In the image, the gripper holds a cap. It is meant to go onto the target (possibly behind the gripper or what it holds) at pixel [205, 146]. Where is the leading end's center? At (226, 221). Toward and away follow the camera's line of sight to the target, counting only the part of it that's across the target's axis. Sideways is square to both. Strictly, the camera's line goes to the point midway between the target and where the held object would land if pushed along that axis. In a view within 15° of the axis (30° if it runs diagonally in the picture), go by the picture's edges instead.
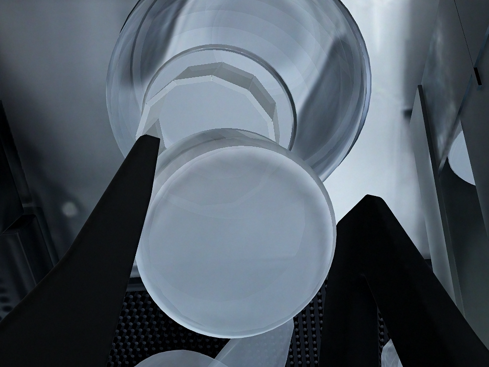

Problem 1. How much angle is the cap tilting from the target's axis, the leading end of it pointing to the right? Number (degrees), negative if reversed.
-12
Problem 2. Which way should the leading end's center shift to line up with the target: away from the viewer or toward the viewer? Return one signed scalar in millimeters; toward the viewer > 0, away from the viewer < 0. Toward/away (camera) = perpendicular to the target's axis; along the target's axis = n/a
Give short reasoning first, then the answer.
Leading end at (226, 221), target at (205, 146)
Gap along the axis ≈ 18.5 mm
Pushed straight on, it lands at (235, 188)
Its miss has a component of 27.6 px away from the viewer
Scale that way ≈ 3.57 px/mm
Offset = 27.6 / 3.57 = 7.7 mm
So: 7.7
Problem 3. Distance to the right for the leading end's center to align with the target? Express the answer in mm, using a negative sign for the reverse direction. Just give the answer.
-11.1
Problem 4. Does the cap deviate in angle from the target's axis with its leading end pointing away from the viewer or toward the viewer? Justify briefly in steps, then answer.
Leading end at (226, 221)
20 mm back along its center line: (246, 243)
If it were straight, that would be at (212, 270)
The difference has a component of 32.3 px toward the viewer
At about 4.49 px/mm, that's 32.3 / 4.49 = 7.2 mm
Its rear end leans asin(7.2 / 20) = 21° that way, so its leading end points away from the viewer
So: Away
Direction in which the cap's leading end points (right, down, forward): [-0.22, -0.14, 0.97]
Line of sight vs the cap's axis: 16 degrees
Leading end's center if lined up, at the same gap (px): (191, 174)
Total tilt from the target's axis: 24 degrees
